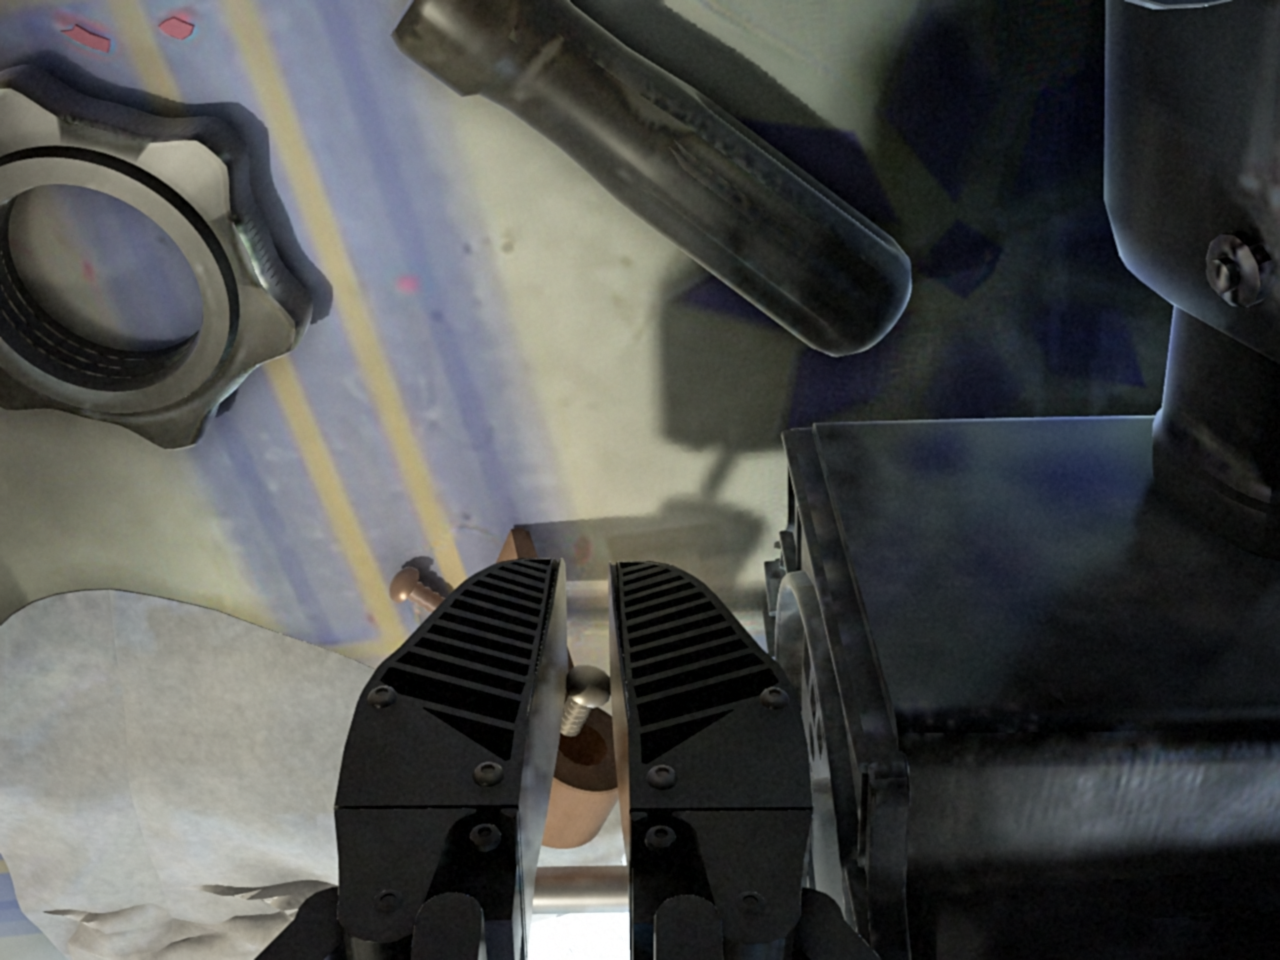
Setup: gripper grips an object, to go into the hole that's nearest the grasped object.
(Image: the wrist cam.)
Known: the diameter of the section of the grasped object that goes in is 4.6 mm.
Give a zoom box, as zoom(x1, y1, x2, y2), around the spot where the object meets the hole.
zoom(490, 670, 650, 830)
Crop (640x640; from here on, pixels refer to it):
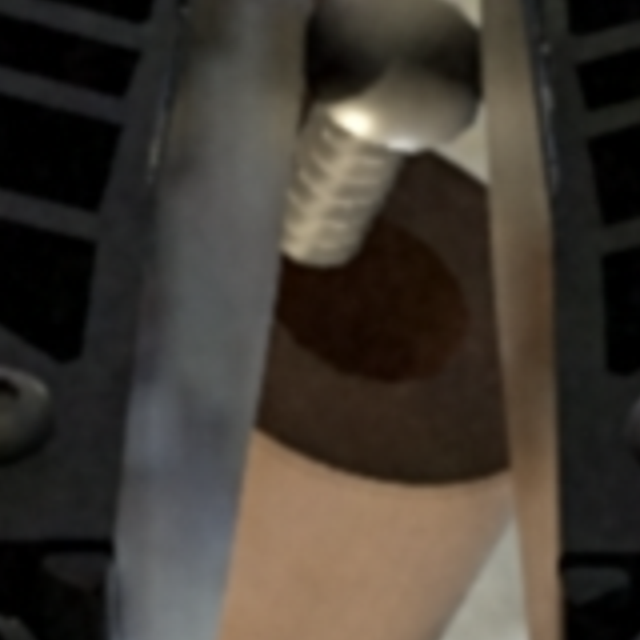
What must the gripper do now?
Swing the object's tail end 5 degrees to the far side, pivoting on its leading end. Shift the object 3.5 mm right. Then slide it straight in.
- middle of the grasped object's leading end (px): (298, 249)
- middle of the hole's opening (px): (364, 294)
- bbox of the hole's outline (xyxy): [258, 207, 469, 384]
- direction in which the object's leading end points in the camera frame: [-0.35, 0.72, 0.60]
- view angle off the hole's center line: 46 degrees
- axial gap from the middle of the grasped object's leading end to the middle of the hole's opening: 2.1 mm
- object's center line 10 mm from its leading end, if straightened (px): (380, 96)
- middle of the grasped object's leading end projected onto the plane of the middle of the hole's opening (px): (281, 281)
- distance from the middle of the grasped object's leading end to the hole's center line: 3.9 mm
